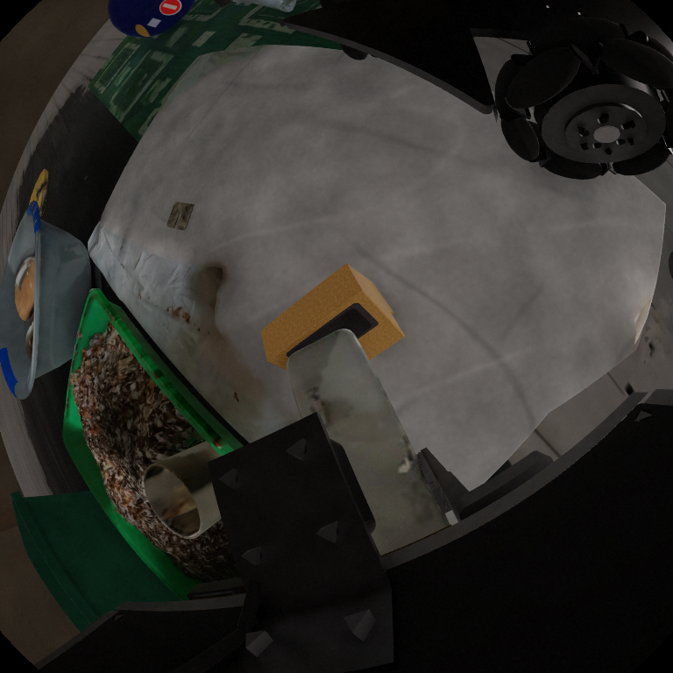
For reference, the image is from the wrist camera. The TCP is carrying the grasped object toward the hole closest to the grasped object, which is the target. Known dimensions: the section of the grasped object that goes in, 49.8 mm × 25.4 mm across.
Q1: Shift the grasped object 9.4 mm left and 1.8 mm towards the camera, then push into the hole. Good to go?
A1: Not yet. That move goes the wrong way. Turn the grasped object 14° counterclockwise, as seen from its rear end. Shift the grasped object 9.4 mm right and 1.8 mm towards the camera. Then push it straight in.
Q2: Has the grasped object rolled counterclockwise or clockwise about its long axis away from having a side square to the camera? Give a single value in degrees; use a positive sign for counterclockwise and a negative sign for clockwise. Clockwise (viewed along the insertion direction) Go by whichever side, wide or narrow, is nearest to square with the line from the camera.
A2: +9
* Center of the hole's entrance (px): (332,338)
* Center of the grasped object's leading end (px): (322,349)
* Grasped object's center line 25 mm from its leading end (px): (333,378)
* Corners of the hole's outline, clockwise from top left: (290,352), (353,306), (373,325), (315,366)
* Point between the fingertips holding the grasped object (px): (378,483)
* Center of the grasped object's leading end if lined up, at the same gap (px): (334,343)
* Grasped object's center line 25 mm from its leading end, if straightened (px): (333,379)
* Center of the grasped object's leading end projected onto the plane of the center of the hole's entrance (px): (320,345)
